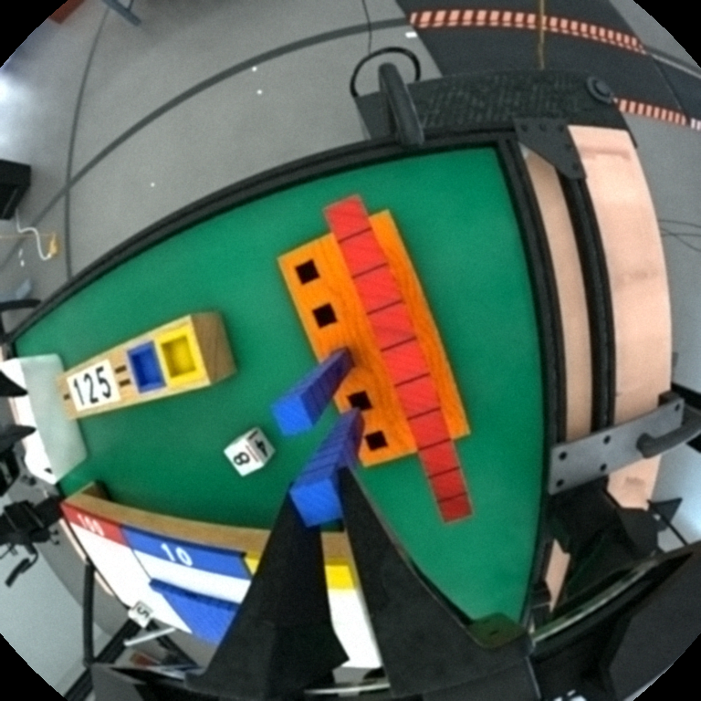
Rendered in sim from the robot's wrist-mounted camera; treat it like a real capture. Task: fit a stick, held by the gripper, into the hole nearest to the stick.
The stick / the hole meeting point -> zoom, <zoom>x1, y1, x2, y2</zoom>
<zoom>310, 360, 420, 470</zoom>
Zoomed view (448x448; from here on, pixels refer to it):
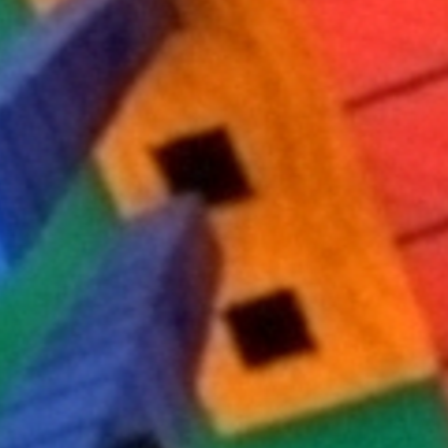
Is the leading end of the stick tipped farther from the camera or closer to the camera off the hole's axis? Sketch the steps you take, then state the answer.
If it were straight, the stick would be seen about 24° from end-on
It's seen about 12° from end-on
Its back end leans 24 - 12 = 12° closer to the camera, so its leading end points farther from the camera
So: Farther
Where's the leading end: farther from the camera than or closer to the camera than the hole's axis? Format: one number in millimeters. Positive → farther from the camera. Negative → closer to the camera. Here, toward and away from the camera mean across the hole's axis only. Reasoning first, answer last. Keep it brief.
Leading end at (176, 237), hole at (202, 172)
Gap along the axis ≈ 15.5 mm
Pushed straight in, it lands at (187, 207)
Its miss has a component of 37.6 px farther from the camera
Scale that way ≈ 4.8 px/mm
Offset = 37.6 / 4.8 = 7.8 mm
So: 7.8
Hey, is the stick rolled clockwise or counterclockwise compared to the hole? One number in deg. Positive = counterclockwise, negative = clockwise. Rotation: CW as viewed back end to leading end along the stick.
1
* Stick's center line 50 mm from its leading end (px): (148, 304)
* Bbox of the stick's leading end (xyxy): [126, 188, 226, 285]
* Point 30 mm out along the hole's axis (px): (180, 230)
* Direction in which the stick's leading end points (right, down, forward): [0.09, 0.02, 1.00]
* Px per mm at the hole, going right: 5.2
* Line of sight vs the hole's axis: 21 degrees
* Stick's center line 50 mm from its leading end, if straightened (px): (127, 365)
